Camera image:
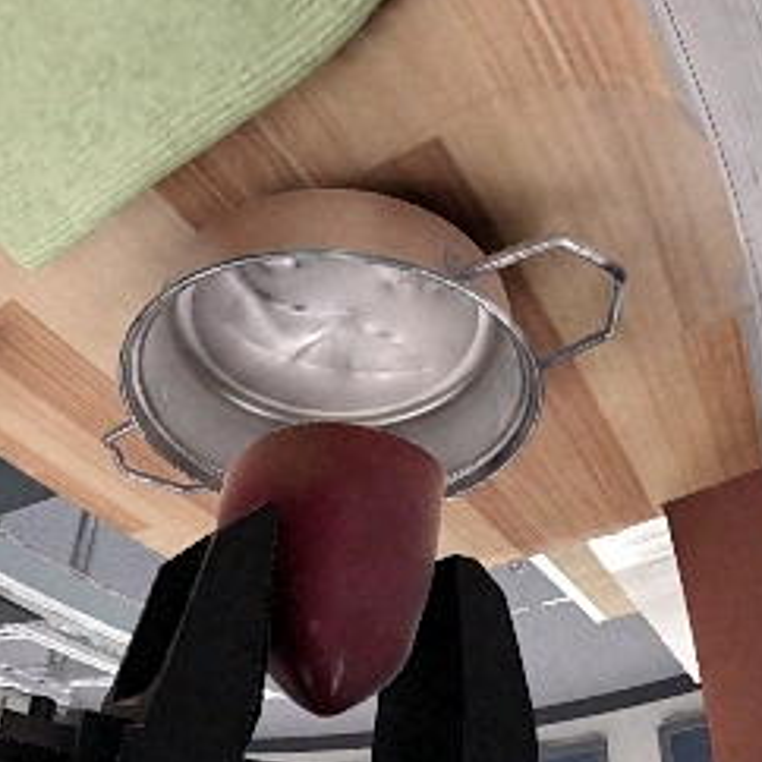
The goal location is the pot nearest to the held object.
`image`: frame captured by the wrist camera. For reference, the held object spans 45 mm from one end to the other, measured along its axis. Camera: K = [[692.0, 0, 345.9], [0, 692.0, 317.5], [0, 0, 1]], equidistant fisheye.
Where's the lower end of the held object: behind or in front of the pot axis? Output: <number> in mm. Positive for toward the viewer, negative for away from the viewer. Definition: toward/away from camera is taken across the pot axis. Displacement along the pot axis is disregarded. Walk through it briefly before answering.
Leading end at (333, 483), pot at (326, 417)
Gap along the axis ≈ 26.9 mm
Pushed straight in, it lands at (338, 373)
Its miss has a component of 45.0 px toward the viewer
Scale that way ≈ 2.81 px/mm
Offset = 45.0 / 2.81 = 16.0 mm
=> +16.0
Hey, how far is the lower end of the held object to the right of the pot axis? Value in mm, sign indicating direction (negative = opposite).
+2.1
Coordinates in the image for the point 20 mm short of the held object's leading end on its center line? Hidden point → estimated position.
(331, 582)
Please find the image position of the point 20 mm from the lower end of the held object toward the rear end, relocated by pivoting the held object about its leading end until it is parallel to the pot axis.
(329, 582)
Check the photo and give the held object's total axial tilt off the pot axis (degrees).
1
